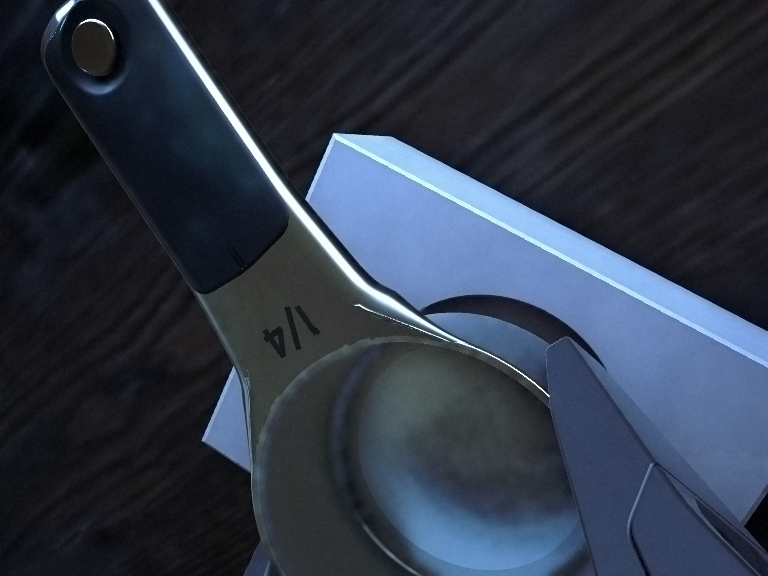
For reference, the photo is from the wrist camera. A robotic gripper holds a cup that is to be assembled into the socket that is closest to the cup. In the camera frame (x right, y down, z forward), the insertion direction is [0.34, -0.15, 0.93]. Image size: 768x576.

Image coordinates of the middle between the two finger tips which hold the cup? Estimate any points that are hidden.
(418,454)

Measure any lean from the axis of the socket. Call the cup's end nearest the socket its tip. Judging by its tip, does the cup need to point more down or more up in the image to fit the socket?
down

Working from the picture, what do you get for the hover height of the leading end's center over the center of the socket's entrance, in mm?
29.1

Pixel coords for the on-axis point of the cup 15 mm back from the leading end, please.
(441,492)

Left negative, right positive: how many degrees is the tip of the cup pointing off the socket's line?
3°

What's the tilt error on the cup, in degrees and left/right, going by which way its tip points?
3° right

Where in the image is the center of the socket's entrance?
(485,426)

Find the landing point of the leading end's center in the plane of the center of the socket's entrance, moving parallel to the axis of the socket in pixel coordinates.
(502,410)

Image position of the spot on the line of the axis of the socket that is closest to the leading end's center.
(448,475)

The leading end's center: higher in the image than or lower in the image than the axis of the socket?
Higher

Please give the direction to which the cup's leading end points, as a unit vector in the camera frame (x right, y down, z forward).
[0.39, -0.21, 0.90]

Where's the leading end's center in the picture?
(468,456)
